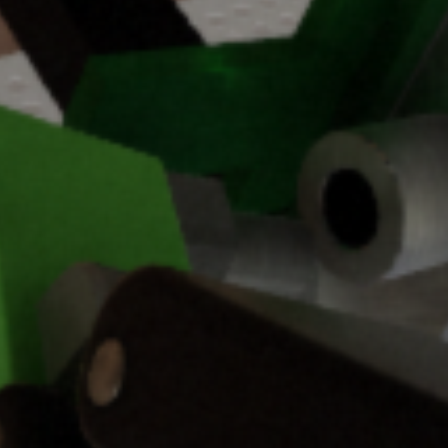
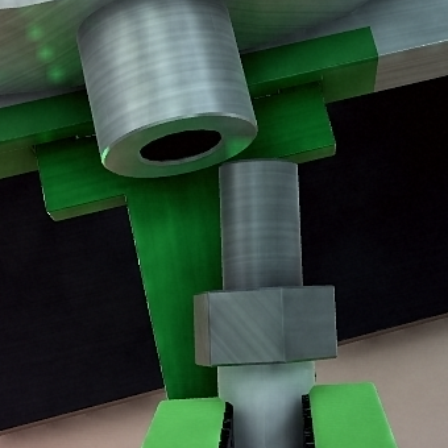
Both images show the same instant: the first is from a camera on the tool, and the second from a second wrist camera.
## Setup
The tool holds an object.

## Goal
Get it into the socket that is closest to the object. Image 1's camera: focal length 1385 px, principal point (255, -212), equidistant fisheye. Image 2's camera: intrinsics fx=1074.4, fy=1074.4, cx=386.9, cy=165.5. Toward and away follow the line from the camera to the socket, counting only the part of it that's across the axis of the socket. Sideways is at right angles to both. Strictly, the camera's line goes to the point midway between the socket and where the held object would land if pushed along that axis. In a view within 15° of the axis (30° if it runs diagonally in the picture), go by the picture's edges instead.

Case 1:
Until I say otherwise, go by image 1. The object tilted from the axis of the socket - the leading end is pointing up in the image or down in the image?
Down
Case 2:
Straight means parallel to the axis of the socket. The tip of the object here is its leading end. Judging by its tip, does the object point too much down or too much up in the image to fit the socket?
down
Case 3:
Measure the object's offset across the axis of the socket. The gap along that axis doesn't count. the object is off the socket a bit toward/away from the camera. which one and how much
away, 7.7 mm
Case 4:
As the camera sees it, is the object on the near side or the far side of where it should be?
the far side
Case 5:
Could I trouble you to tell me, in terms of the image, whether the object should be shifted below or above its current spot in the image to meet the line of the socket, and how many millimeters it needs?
Above, 4.7 mm
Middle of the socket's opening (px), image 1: (348, 208)
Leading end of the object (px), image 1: (292, 257)
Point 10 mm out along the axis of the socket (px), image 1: (287, 220)
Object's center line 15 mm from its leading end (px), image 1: (199, 246)
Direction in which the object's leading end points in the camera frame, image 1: [0.77, 0.30, 0.57]
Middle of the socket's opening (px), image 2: (181, 147)
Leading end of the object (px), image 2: (258, 163)
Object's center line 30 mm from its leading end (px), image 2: (267, 402)
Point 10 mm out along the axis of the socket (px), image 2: (198, 220)
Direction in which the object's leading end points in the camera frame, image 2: [-0.05, -0.99, 0.13]
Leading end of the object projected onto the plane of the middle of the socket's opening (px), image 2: (250, 132)
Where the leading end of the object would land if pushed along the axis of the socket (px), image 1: (318, 252)
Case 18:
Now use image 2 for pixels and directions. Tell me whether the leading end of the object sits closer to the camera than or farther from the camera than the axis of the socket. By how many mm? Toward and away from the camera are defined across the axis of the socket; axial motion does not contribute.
Farther, 0.6 mm
